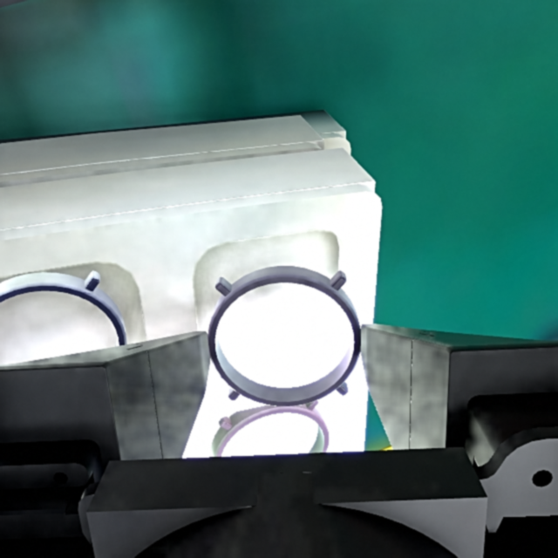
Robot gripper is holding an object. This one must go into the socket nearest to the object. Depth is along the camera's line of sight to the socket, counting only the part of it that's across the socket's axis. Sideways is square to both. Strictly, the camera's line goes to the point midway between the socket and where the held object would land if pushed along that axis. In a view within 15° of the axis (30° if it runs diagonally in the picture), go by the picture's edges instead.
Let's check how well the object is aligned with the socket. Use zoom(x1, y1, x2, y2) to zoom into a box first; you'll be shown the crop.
zoom(120, 150, 450, 480)
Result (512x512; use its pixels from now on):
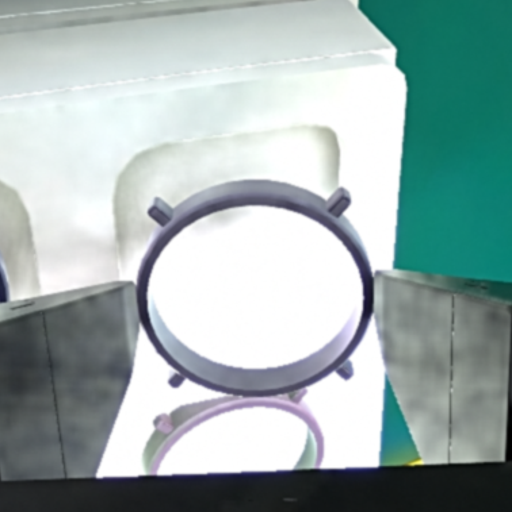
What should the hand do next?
Tilt the object's back end 13° right and 12° farther from the camera, pivoting on its leading end. Then push it straight in.
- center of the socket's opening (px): (236, 243)
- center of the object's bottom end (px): (255, 282)
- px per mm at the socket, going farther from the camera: 3.8
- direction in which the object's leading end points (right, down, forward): [0.01, -0.43, 0.90]
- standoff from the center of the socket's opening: 13.4 mm
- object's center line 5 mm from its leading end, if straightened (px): (262, 297)
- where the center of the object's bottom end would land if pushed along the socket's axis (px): (236, 246)
